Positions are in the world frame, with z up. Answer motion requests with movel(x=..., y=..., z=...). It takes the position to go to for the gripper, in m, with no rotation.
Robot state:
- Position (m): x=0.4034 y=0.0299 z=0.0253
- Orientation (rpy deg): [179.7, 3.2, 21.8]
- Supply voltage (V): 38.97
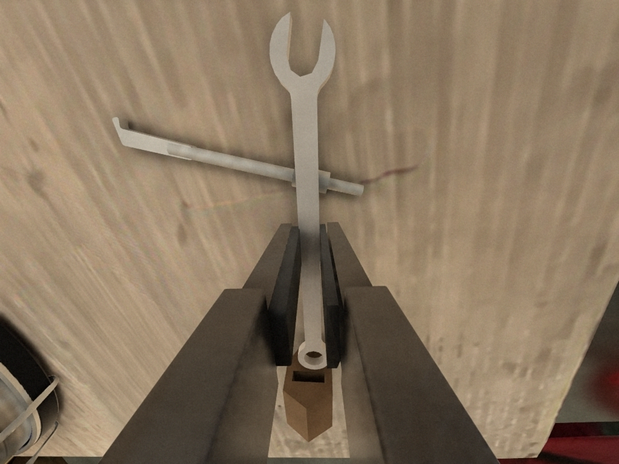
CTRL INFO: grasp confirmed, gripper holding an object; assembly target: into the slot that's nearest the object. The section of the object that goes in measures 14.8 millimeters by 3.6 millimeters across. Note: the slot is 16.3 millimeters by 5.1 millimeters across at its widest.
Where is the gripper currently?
x=0.4034 y=0.0299 z=0.0253
